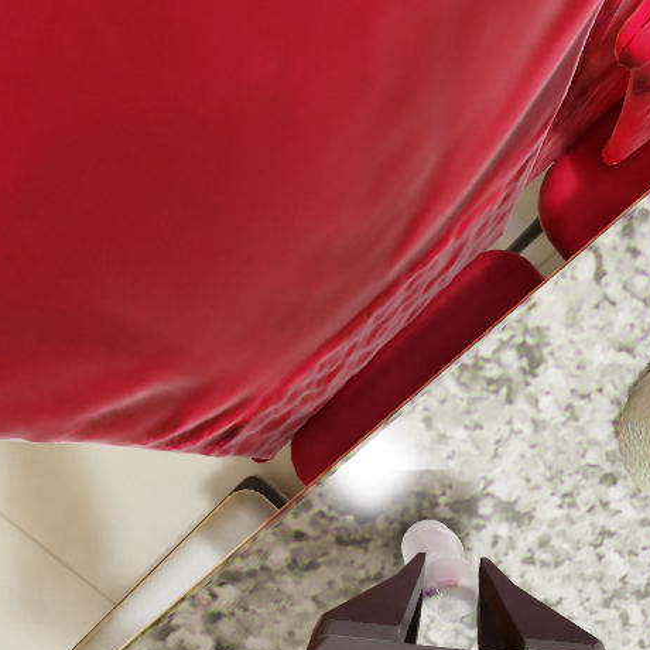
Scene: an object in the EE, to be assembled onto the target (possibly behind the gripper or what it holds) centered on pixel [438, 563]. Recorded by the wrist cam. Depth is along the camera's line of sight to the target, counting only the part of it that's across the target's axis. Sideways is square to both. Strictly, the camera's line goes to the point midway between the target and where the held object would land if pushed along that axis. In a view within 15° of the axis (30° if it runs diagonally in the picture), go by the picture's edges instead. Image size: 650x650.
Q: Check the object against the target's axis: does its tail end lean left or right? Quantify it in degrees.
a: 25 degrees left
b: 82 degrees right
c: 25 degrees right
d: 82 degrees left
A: a
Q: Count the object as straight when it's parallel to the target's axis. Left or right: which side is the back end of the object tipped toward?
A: Left
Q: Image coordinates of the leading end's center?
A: (450, 574)
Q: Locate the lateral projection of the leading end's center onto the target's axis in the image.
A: (451, 586)
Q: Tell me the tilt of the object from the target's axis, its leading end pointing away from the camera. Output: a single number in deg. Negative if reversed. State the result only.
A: -20
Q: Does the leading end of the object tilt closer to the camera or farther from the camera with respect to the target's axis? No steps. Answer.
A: Closer
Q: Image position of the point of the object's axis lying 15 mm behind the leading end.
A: (450, 605)
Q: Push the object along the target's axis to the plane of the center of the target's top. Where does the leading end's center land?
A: (437, 553)
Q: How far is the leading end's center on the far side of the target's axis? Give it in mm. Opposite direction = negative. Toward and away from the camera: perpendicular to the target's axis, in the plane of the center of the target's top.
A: -4.6
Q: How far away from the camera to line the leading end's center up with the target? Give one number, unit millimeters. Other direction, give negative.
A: 4.6
